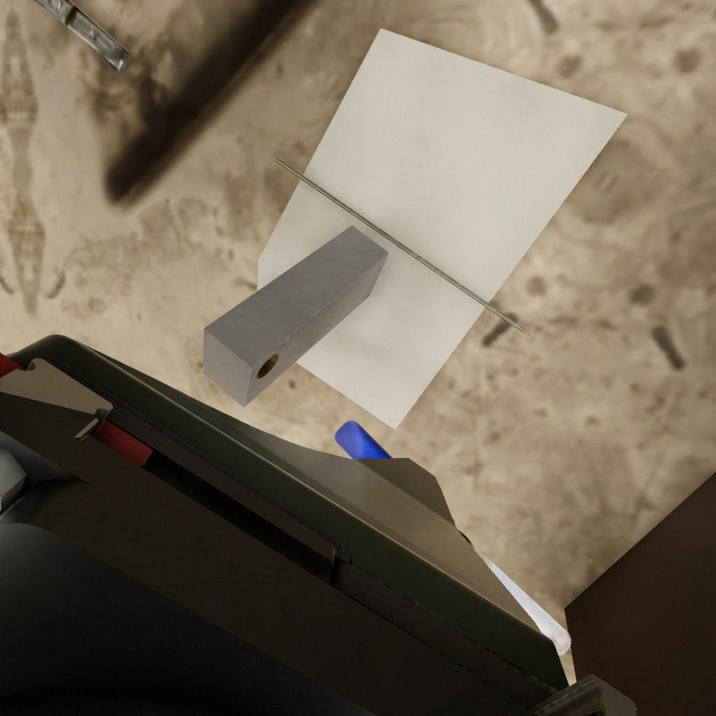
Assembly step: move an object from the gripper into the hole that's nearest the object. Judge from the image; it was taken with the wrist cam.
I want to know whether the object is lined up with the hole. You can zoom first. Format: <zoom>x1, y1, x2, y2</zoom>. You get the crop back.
<zoom>230, 300, 400, 470</zoom>
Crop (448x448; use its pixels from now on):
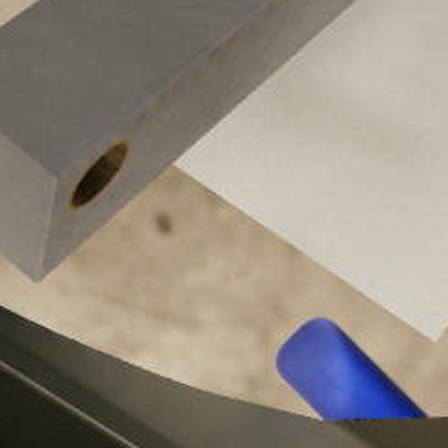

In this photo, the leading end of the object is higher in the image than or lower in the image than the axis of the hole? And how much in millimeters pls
0.0 mm

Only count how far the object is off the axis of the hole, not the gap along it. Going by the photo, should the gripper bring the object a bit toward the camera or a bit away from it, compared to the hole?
A bit away from the camera, 2.7 mm.

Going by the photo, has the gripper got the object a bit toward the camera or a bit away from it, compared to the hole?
A bit toward the camera, 2.7 mm.

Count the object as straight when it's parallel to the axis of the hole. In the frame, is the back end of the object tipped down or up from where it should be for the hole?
down

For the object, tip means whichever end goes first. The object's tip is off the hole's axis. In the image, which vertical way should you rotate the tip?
Down

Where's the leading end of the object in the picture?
(292,334)

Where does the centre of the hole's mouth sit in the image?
(99,175)

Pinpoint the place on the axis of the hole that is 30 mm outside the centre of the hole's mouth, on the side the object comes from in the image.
(267,314)

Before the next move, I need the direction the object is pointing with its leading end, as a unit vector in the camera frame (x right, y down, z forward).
[-0.73, -0.67, 0.16]

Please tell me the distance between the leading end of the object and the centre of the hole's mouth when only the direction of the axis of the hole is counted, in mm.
34.5

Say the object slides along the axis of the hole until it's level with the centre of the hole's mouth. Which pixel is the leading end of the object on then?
(95,171)

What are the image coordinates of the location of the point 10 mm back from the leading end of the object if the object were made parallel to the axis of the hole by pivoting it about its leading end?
(351,383)
